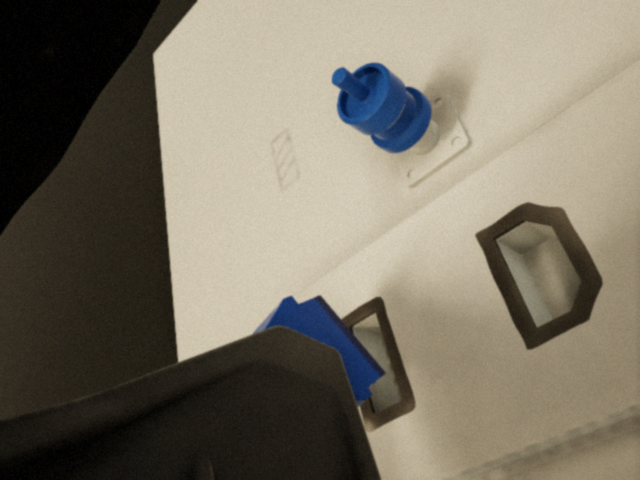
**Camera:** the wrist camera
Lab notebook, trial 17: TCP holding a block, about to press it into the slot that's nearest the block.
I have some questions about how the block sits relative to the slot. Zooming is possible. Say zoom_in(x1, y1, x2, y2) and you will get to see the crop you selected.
zoom_in(240, 270, 450, 480)
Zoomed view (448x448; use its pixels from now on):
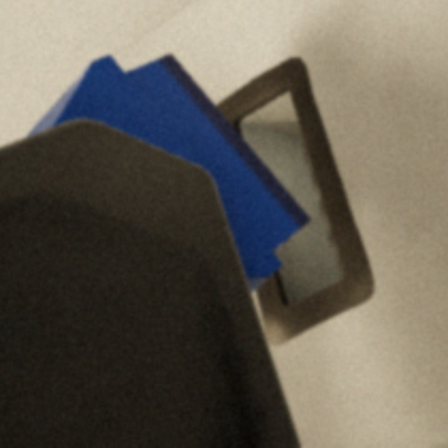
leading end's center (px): [216, 157]
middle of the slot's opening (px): [285, 194]
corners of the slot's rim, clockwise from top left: [231, 119], [288, 85], [346, 278], [282, 309]
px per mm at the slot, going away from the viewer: 8.4
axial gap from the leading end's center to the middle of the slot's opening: 1.3 cm
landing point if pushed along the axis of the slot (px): [306, 179]
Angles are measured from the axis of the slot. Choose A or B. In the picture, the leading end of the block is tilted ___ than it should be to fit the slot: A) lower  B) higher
B
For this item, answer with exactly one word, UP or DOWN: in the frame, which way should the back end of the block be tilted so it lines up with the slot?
UP
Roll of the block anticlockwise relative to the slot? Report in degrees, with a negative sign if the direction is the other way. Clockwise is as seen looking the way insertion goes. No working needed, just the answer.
+11
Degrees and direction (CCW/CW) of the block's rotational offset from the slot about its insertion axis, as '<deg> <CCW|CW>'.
11 CCW
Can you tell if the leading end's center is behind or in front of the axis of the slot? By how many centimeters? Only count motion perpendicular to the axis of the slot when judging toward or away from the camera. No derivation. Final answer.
0.2 cm in front
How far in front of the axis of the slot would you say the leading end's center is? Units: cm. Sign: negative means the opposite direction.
+0.2
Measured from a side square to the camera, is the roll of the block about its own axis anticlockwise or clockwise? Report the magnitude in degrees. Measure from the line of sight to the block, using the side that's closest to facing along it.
11 deg anticlockwise
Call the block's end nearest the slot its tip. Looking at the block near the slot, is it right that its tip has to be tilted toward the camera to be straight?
Yes
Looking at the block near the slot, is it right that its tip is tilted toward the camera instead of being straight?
No
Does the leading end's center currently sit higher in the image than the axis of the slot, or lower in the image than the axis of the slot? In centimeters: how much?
0.2 cm higher
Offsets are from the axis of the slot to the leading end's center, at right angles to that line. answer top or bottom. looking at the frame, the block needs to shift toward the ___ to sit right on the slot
bottom
